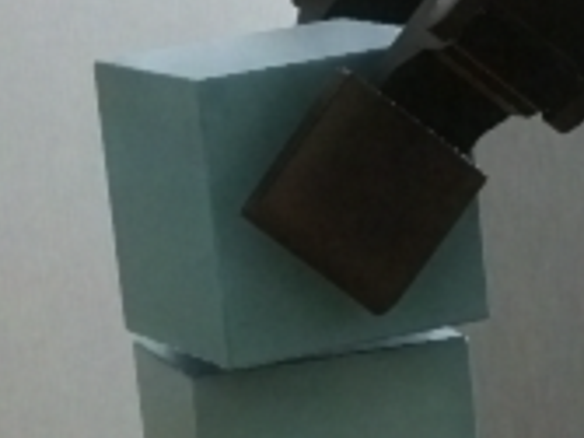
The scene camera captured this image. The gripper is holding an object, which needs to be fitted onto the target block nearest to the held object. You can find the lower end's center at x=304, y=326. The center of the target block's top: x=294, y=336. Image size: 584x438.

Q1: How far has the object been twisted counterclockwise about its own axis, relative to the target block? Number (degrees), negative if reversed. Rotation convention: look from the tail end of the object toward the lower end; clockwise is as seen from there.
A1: 9.0
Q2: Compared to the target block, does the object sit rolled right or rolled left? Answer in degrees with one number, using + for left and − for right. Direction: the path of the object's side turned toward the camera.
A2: -9.0
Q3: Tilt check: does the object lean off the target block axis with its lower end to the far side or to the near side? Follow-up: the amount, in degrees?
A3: 1.9° to the far side
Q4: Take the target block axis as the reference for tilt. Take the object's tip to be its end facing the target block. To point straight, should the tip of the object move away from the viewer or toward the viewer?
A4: toward
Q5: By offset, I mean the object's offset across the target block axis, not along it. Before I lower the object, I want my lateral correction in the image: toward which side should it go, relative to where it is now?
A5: The left.
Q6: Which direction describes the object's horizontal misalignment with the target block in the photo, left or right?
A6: Right
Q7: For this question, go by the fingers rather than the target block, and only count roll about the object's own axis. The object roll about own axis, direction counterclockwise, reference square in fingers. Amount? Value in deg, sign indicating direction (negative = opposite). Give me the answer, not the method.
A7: 10.1
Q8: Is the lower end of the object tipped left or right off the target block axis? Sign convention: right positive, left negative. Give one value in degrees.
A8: -0.1
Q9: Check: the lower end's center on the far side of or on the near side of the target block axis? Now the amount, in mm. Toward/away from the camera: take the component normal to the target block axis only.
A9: Hard to tell from this view: probably between 7.0 mm to the near side and 3.0 mm to the far side. A closer look or another angle would help.
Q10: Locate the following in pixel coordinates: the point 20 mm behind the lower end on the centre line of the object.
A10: x=283, y=141
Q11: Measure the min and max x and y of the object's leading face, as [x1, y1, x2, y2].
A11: [123, 284, 493, 372]
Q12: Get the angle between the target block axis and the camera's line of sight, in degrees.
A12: 80.6
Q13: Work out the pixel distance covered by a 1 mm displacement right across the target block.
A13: 9.3
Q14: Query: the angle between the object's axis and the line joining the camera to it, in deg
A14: 78.9
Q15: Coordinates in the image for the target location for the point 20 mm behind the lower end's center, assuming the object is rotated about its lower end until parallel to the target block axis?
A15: x=283, y=140
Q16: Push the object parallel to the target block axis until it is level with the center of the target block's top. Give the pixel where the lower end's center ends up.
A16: x=305, y=342
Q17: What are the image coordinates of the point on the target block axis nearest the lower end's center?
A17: x=293, y=321
